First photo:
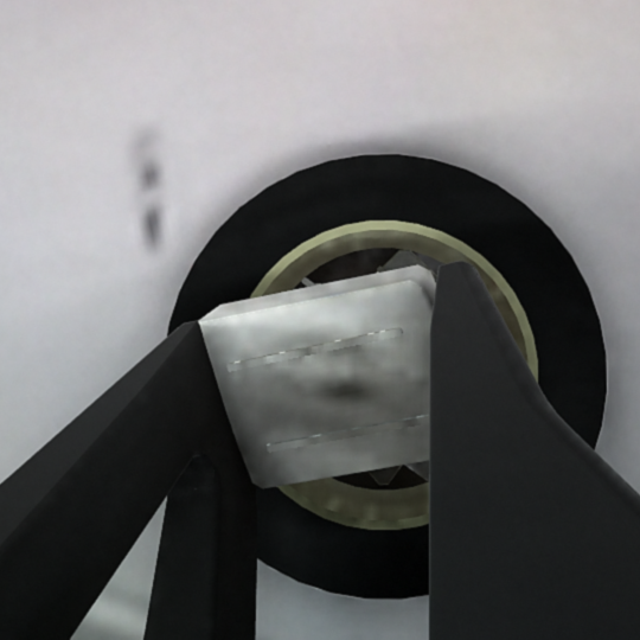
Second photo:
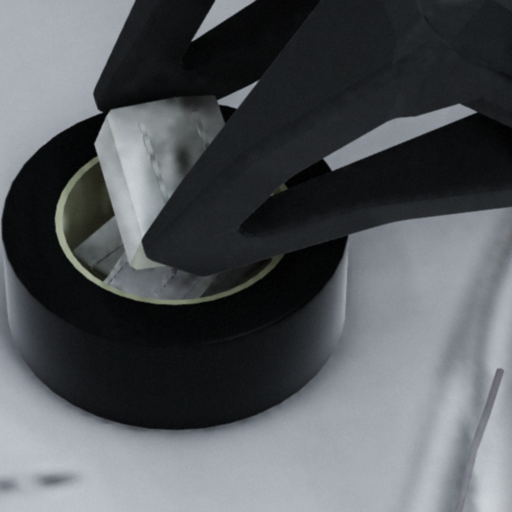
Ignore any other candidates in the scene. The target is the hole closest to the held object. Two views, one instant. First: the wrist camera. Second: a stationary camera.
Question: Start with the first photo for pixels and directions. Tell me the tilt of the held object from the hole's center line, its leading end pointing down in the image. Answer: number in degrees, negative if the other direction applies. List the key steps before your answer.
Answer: Leading end at (353, 361)
10 mm back along its center line: (336, 391)
If it were straight, that would be at (349, 364)
The difference has a component of 27.5 px down in the image
At about 9.54 px/mm, that's 27.5 / 9.54 = 2.9 mm
Its tail end leans asin(2.9 / 10) = 17° that way, so its leading end points up in the image
So: -17
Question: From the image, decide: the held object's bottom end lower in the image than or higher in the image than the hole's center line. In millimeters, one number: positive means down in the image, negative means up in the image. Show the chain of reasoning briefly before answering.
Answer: Leading end at (353, 361), hole at (382, 373)
Gap along the axis ≈ 8.7 mm
Pushed straight in, it lands at (356, 360)
Its miss has a component of 13.8 px up in the image
Scale that way ≈ 7.83 px/mm
Offset = 13.8 / 7.83 = 1.8 mm
So: -1.8
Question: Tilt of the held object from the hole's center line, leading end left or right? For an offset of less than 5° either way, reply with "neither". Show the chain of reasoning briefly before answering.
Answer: Leading end at (353, 361)
10 mm back along its center line: (336, 391)
If it were straight, that would be at (349, 364)
The difference has a component of 13.2 px left
At about 9.49 px/mm, that's 13.2 / 9.49 = 1.4 mm
Its tail end leans asin(1.4 / 10) = 8° that way, so its leading end points right
So: right
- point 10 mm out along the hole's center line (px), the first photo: (382, 377)
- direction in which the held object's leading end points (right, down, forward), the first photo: [0.17, -0.24, 0.95]
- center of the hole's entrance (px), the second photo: (175, 216)
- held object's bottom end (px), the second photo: (165, 194)
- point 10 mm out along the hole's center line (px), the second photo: (174, 173)
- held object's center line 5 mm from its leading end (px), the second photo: (174, 176)
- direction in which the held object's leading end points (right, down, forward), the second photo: [-0.31, 0.57, 0.76]
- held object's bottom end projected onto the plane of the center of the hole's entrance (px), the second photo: (166, 232)
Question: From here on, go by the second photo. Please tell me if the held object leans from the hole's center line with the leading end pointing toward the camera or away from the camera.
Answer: away
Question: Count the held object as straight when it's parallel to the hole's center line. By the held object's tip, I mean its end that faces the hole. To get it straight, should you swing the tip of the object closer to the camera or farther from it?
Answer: closer
